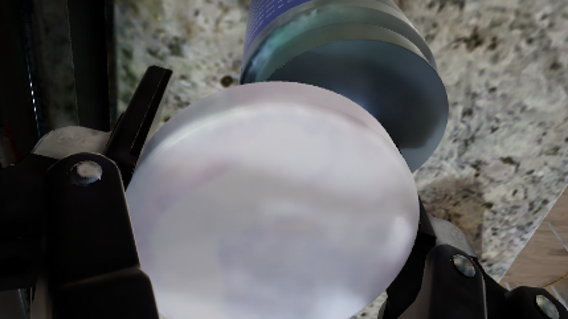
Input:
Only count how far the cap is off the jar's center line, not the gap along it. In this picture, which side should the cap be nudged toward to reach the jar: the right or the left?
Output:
It should be nudged toward the right.

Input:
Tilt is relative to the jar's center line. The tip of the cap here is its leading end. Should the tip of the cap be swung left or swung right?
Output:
It should be swung right.

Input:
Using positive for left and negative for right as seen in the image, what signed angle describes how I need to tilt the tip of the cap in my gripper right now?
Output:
-4.6°

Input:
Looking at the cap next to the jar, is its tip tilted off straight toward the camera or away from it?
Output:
Its tip is tilted off away from the camera.

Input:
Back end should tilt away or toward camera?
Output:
away

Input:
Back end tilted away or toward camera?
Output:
toward

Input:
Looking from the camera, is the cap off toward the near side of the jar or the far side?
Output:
Far side
